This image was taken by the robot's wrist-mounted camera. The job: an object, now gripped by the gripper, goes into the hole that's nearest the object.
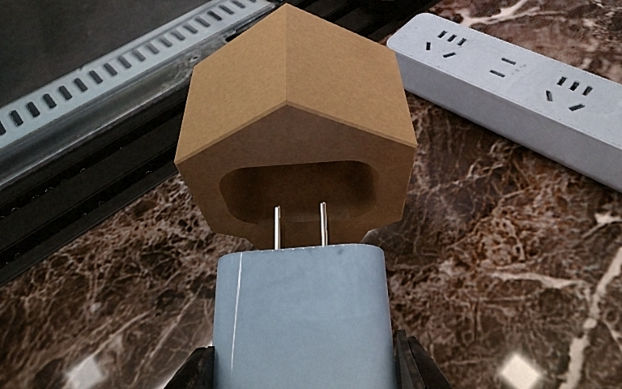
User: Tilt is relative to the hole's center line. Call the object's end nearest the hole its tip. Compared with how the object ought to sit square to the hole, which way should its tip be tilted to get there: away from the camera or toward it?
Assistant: Away from the camera
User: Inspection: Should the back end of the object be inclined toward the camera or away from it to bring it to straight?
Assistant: The back end should be inclined 11° toward the camera.
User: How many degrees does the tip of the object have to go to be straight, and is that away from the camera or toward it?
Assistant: 11°, away from the camera
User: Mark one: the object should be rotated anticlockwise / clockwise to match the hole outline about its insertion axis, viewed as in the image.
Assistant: clockwise
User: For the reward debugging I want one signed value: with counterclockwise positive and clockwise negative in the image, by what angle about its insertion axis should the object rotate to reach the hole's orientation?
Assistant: -7°
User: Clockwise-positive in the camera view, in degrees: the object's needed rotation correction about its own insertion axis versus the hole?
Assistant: 7°
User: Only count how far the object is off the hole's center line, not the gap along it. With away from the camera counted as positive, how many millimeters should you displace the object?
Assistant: -1.6 mm
